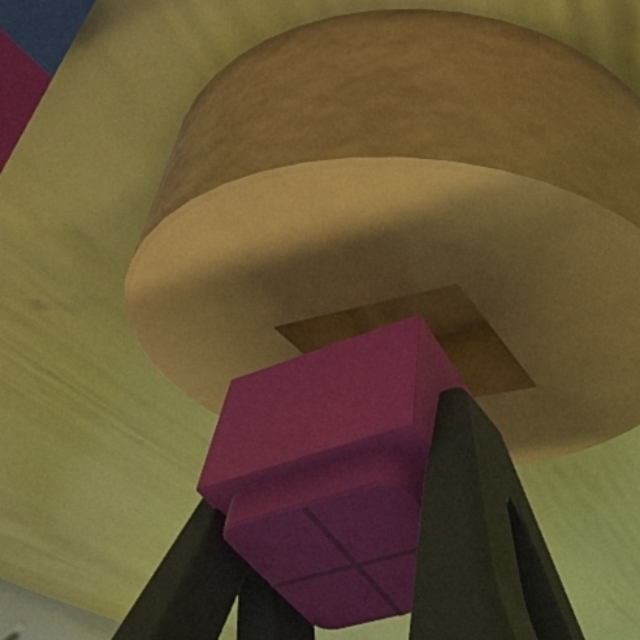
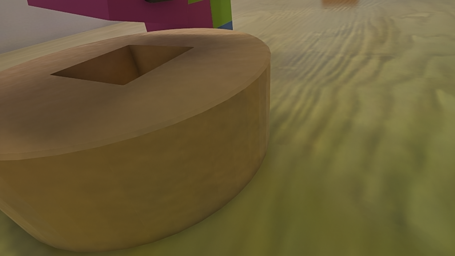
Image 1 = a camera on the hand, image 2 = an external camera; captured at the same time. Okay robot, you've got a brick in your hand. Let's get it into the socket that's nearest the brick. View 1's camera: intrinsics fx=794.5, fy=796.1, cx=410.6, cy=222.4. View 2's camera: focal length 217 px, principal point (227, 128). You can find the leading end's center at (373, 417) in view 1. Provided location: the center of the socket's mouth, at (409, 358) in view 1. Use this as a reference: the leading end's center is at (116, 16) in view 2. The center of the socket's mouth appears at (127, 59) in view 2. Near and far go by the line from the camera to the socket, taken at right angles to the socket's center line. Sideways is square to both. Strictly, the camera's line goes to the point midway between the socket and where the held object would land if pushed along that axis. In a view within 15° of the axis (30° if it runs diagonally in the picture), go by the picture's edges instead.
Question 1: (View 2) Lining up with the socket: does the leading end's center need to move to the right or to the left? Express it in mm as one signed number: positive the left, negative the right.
1.6
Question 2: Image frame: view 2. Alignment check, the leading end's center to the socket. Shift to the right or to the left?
Left
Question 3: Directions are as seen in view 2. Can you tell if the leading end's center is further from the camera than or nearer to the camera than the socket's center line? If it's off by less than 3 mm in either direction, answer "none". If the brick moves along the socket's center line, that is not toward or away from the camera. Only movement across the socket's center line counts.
Further
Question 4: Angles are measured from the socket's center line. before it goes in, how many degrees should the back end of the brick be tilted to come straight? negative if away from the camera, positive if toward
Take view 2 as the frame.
+2°
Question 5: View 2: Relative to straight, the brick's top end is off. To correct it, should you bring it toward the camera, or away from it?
toward
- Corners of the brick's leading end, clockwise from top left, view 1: (229, 380), (419, 314), (510, 453), (335, 502)
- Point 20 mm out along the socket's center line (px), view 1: (399, 475)
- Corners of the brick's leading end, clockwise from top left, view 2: (27, 5), (121, 13), (187, 24), (109, 20)
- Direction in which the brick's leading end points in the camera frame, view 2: [-0.13, 0.88, 0.45]
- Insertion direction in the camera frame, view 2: [0.10, 0.81, 0.58]
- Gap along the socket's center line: 12.3 mm
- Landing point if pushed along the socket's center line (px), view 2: (130, 55)
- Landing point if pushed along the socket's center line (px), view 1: (381, 348)
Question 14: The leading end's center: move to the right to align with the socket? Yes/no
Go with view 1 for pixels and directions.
Yes
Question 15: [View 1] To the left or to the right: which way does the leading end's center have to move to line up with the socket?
Right
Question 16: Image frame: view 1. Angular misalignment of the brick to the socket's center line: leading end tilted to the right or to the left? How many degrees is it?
0 degrees
